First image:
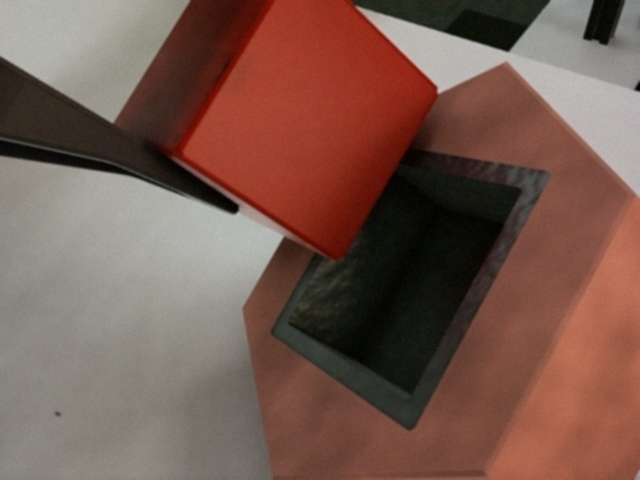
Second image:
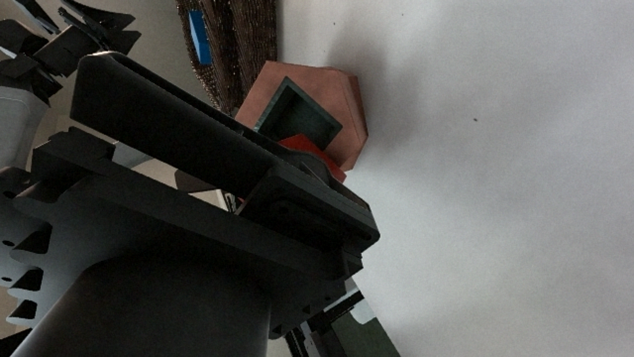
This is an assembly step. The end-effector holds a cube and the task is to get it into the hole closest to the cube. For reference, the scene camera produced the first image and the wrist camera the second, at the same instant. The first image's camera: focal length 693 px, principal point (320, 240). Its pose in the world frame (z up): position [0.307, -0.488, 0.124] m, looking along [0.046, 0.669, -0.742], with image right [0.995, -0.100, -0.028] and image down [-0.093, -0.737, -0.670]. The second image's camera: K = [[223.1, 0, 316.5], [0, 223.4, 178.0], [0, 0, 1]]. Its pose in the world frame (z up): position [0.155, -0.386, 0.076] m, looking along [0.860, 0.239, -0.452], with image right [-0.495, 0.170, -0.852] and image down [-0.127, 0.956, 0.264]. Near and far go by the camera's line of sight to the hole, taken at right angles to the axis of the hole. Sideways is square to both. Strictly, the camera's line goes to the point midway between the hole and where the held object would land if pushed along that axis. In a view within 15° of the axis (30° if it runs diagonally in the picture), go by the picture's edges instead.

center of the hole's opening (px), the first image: (391, 263)
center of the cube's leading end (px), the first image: (337, 161)
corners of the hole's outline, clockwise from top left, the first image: (379, 159), (523, 188), (408, 401), (286, 323)
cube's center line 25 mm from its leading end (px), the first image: (271, 110)
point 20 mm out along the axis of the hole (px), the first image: (334, 224)
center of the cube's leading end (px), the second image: (306, 174)
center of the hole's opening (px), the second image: (293, 130)
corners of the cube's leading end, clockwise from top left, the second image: (302, 132), (347, 175), (310, 212), (269, 174)
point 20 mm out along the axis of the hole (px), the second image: (283, 133)
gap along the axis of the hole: 6.6 mm
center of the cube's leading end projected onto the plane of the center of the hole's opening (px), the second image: (308, 172)
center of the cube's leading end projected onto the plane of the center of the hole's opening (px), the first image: (354, 174)
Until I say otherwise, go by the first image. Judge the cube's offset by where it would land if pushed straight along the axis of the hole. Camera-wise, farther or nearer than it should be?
Farther
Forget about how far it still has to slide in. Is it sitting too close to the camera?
No
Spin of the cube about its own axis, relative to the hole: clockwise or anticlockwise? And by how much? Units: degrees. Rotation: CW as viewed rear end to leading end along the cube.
1° clockwise
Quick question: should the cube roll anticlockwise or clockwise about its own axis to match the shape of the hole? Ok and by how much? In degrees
1° anticlockwise
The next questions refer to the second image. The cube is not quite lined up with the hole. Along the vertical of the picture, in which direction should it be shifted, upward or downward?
Upward
